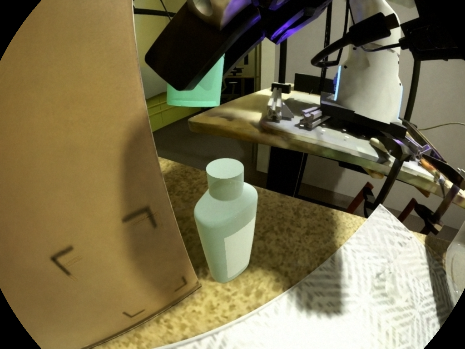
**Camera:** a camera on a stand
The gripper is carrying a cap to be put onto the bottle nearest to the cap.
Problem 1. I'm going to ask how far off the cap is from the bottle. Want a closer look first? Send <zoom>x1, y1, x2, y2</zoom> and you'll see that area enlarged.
<zoom>140, 60, 280, 200</zoom>
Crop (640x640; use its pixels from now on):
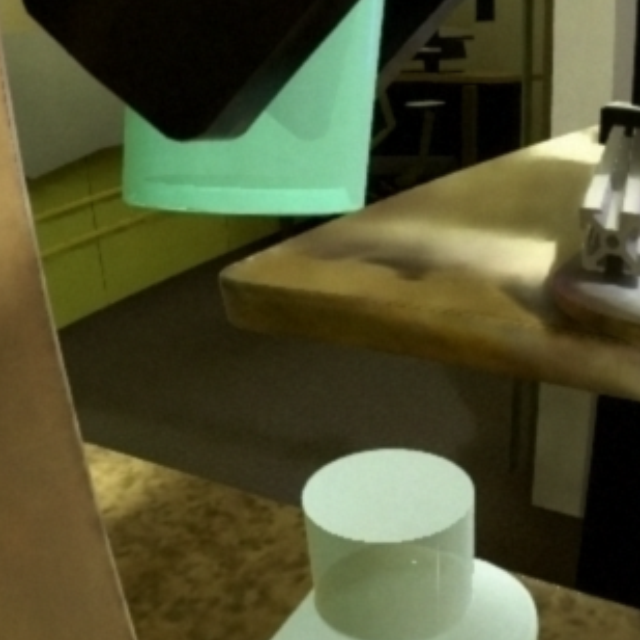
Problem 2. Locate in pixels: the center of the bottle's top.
[388, 491]
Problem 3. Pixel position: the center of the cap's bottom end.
[242, 202]
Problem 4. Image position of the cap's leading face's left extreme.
[123, 200]
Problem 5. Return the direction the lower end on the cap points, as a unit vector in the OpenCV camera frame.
[-0.10, 0.88, 0.46]
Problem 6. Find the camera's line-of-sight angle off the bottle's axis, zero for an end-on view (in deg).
58
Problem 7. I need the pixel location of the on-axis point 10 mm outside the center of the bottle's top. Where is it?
[384, 402]
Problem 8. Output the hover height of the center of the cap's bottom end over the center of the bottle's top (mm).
29.0
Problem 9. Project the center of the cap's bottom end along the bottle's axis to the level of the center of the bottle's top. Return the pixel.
[272, 470]
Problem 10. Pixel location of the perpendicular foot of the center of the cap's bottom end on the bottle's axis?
[377, 206]
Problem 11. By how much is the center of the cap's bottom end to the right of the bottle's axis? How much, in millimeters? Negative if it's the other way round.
-11.9
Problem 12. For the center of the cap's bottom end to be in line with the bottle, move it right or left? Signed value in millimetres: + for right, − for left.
11.9
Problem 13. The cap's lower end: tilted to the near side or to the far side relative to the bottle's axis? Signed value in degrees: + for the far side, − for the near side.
-6
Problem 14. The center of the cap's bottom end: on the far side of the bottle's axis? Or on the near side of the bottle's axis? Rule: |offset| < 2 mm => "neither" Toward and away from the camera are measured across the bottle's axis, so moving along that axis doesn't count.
far side
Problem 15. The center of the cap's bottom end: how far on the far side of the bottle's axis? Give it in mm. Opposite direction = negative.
6.3
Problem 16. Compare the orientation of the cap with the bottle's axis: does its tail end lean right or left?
right
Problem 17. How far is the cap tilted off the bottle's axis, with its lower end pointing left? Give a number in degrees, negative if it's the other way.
8
